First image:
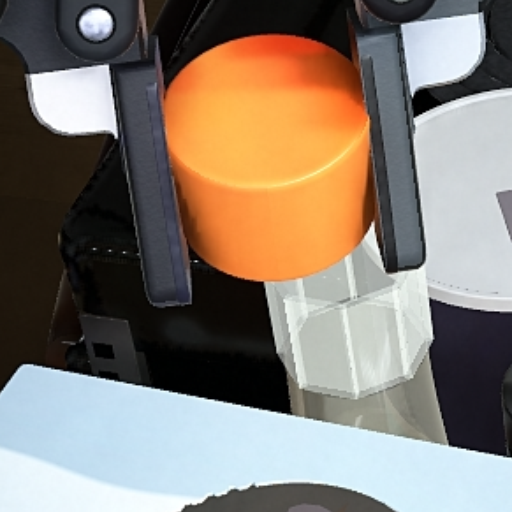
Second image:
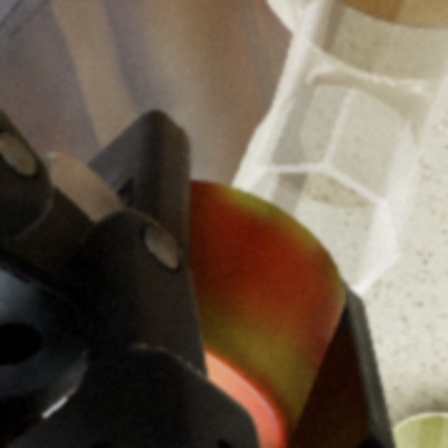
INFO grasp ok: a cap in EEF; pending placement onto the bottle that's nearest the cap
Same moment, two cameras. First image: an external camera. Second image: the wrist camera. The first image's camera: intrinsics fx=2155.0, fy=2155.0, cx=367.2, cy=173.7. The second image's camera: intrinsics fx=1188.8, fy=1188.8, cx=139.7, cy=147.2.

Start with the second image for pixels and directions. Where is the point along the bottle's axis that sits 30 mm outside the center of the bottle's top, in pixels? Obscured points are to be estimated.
[257, 389]

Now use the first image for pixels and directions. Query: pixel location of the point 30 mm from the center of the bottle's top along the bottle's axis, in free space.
[317, 103]

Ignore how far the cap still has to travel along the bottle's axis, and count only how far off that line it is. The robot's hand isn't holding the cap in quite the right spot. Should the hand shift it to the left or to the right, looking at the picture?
It should shift it to the right.

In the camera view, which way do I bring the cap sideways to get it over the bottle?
To the right

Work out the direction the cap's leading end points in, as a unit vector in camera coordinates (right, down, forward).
[0.06, 0.66, 0.75]

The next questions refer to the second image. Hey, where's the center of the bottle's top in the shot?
[310, 231]

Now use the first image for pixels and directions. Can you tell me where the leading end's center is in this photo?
[278, 207]

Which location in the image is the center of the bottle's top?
[341, 257]

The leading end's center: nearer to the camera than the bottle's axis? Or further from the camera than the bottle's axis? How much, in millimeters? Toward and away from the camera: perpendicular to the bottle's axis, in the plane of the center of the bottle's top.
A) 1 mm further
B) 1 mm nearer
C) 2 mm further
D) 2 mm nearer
D

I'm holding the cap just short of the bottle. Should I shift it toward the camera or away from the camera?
I should shift it away from the camera.

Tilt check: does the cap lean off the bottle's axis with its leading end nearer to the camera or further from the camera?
further

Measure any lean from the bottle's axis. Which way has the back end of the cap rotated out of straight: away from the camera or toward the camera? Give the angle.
Toward the camera, 12°

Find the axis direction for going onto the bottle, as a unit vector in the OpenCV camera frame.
[0.11, 0.80, 0.59]

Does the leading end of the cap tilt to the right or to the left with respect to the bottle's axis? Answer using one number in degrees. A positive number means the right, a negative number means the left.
-2

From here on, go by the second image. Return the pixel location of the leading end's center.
[236, 258]

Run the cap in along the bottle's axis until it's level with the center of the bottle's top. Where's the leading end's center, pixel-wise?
[261, 195]

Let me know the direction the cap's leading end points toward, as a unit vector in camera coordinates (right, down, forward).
[0.43, -0.69, 0.58]

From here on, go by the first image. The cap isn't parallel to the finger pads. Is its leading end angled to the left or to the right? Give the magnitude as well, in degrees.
0°

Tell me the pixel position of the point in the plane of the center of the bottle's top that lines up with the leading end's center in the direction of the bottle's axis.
[289, 273]

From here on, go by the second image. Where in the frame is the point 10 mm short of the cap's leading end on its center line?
[206, 316]

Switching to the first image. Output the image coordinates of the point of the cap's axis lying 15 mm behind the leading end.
[269, 141]
